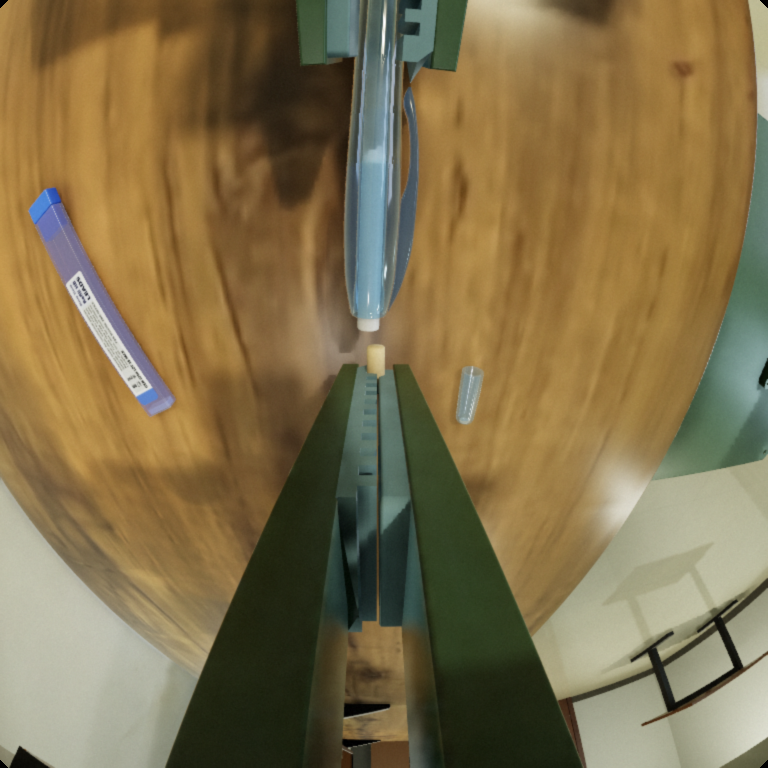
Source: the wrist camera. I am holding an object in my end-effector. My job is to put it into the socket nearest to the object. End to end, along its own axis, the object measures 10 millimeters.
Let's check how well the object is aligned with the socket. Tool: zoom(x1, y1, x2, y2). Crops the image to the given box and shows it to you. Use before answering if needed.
zoom(350, 300, 450, 400)
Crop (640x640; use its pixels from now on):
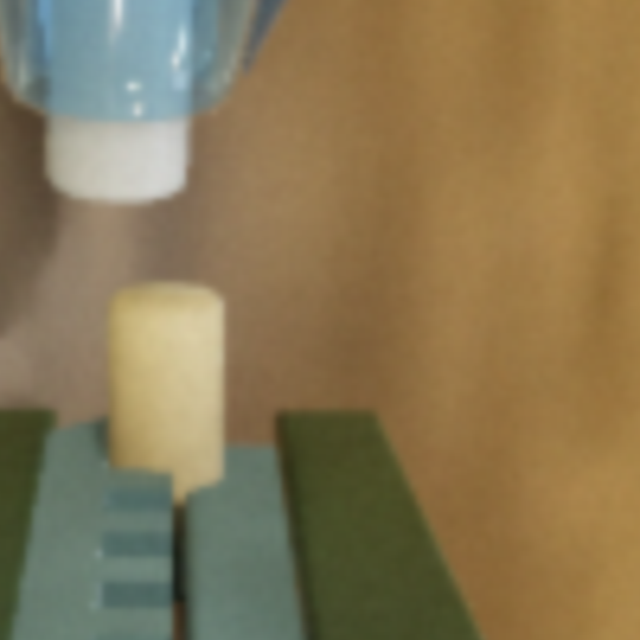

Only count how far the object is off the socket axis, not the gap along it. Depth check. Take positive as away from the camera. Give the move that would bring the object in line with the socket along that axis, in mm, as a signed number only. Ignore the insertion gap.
+2

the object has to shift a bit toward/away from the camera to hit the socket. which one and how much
away, 2 mm

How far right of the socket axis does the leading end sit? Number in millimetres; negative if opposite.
2

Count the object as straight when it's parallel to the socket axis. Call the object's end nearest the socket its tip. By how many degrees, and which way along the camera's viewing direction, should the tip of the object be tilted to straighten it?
6° toward the camera

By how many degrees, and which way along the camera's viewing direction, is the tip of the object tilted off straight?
6° away from the camera

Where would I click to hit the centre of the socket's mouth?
(116, 181)

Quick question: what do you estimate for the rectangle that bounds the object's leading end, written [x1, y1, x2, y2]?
[107, 281, 223, 309]

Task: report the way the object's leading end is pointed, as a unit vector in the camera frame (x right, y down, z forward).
[0.01, -0.94, -0.34]

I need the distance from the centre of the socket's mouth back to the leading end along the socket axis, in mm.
3

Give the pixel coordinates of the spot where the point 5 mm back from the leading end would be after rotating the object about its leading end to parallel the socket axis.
(161, 444)

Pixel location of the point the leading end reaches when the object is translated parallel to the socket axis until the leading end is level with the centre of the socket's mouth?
(168, 203)

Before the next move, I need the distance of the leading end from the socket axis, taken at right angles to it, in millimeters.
3
